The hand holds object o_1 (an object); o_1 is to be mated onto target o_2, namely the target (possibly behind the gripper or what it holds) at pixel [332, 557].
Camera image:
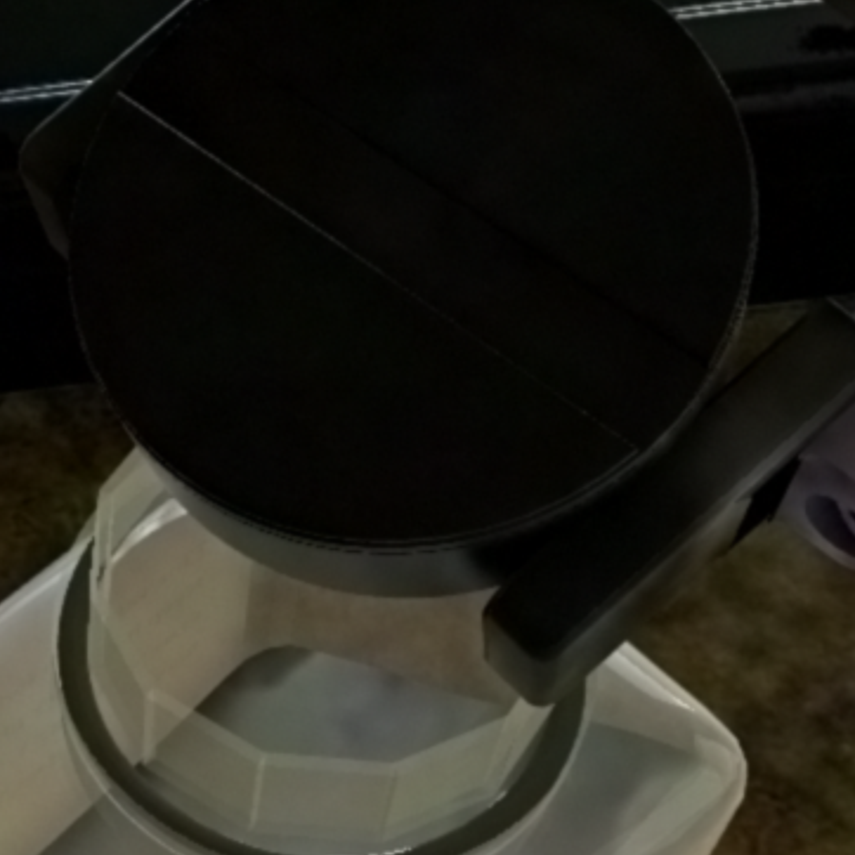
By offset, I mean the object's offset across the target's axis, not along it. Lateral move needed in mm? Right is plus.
-2.8 mm
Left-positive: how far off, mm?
-2.8 mm
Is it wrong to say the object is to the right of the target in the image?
No
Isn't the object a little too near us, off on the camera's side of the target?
No
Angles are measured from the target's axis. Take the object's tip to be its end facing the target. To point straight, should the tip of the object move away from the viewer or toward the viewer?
toward
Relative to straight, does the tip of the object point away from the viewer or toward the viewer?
away
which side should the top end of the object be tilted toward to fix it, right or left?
right
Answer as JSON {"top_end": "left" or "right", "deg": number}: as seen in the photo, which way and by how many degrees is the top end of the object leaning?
{"top_end": "left", "deg": 8}
